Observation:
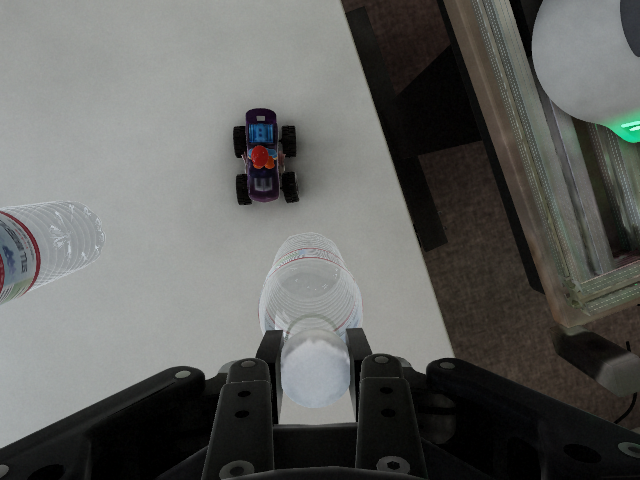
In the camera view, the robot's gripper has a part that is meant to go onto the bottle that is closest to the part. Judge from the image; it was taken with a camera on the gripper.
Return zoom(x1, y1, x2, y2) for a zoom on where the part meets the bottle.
zoom(220, 250, 400, 430)
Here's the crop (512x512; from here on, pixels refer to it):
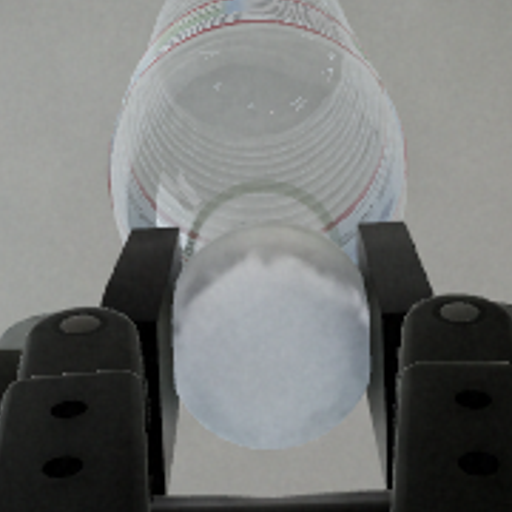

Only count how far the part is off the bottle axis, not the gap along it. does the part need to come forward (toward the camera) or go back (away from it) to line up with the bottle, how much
back, 7 mm

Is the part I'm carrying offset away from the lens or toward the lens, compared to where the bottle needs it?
It's offset toward the lens.

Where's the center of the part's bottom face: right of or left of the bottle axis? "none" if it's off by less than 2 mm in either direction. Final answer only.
none

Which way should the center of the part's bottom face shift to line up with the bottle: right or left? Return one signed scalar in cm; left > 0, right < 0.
0.0

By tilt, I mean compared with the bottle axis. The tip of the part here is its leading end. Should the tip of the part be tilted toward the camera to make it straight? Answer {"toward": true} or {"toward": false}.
{"toward": true}

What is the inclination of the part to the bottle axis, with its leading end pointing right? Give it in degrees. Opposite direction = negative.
1
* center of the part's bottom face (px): (270, 318)
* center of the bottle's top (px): (264, 283)
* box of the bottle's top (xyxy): [196, 217, 333, 347]
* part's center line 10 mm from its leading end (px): (271, 348)
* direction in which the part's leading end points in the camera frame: [-0.03, -0.09, 1.00]
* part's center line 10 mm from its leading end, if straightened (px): (272, 353)
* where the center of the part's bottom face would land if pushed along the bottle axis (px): (265, 244)
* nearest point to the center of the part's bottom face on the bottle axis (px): (269, 363)
